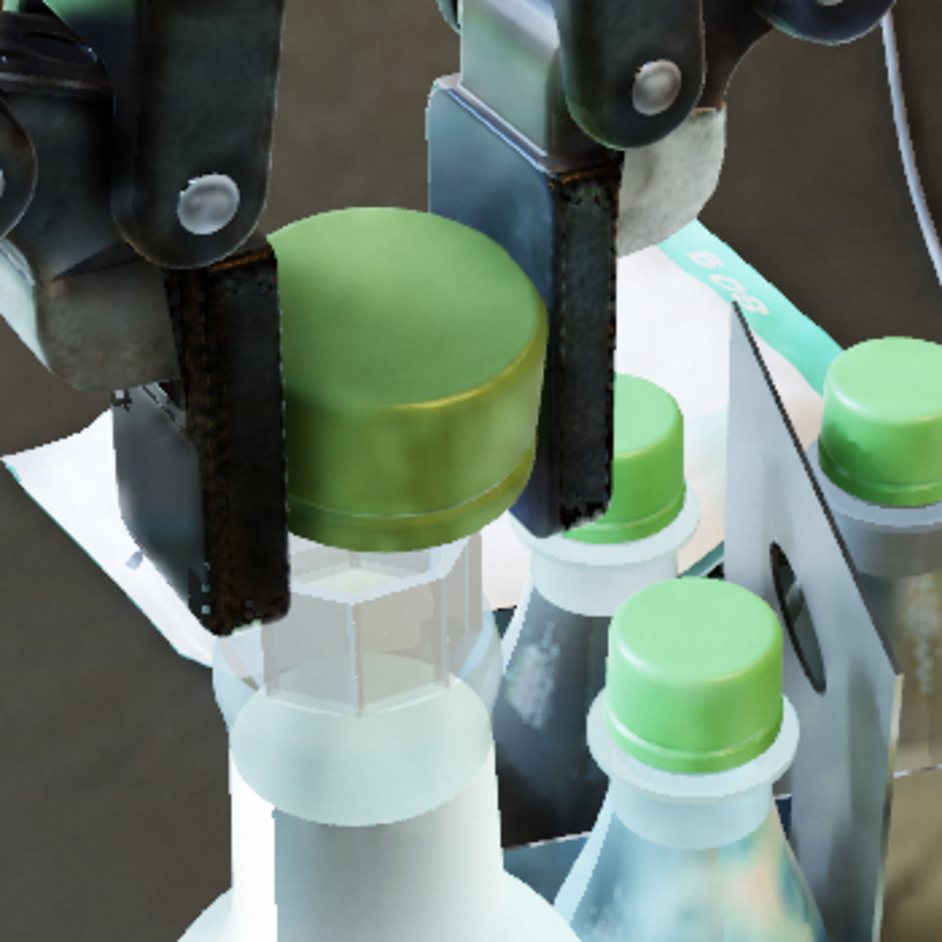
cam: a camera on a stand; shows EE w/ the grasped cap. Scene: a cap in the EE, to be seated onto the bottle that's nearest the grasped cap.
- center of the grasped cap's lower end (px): (376,443)
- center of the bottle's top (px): (351,523)
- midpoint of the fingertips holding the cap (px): (365,529)
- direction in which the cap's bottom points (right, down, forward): [-0.09, 0.75, 0.65]
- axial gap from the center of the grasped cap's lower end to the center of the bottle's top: 5.5 mm
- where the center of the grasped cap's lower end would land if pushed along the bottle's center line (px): (378,495)
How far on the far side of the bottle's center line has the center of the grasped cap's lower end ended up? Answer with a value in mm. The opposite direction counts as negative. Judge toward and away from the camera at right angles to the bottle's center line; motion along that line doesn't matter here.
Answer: 4.0
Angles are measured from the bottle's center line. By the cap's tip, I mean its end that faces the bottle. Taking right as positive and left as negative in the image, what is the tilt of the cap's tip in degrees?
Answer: -5°
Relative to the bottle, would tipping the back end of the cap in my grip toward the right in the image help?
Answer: No
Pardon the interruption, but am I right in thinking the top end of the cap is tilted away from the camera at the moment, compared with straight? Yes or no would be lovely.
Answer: No
